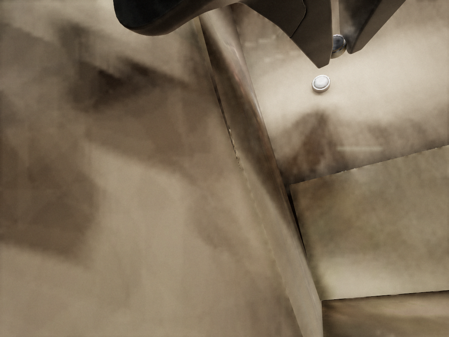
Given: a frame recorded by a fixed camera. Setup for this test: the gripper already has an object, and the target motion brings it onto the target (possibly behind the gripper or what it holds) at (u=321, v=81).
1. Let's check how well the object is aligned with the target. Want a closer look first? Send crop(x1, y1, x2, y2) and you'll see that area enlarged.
crop(290, 20, 390, 120)
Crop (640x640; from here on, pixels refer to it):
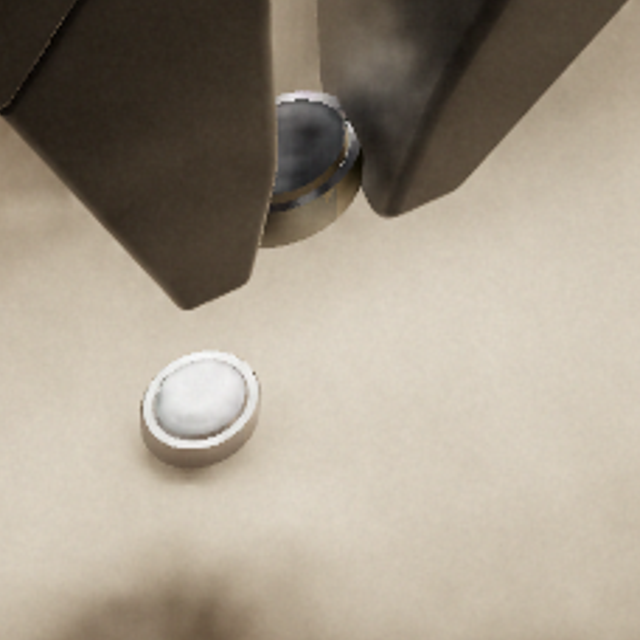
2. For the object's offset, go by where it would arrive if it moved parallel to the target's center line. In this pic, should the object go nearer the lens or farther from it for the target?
Farther
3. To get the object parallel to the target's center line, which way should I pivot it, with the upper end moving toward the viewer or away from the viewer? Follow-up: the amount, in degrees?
3° toward
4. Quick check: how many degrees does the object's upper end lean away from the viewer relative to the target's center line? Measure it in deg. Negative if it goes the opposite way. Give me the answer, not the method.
3
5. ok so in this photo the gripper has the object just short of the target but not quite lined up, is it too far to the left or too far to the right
too far to the right
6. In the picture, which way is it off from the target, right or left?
right
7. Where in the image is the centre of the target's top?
(200,395)
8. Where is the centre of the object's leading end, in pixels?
(281,189)
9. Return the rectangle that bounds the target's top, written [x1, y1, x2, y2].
[141, 345, 261, 446]
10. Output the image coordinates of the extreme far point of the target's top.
(203,344)
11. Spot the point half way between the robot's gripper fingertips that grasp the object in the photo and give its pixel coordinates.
(296,174)
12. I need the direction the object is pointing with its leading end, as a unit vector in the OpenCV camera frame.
[0.43, 0.24, 0.87]
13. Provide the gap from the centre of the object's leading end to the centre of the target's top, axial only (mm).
23.4
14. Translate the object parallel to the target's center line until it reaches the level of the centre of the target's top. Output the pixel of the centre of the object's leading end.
(259,397)
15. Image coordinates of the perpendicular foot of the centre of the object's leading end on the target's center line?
(206,190)
